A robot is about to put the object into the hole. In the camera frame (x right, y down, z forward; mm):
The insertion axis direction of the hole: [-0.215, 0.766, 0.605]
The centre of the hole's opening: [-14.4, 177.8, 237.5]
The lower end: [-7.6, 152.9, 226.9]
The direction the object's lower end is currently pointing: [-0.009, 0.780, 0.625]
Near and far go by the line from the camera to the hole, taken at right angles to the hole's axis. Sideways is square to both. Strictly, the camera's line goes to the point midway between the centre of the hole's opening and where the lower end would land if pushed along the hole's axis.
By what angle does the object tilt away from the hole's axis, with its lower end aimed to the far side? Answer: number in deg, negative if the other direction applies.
7
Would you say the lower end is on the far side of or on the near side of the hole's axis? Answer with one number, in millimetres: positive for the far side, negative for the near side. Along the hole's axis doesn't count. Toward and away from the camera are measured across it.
6.6
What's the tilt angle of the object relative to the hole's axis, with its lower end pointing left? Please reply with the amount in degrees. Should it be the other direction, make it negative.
-10
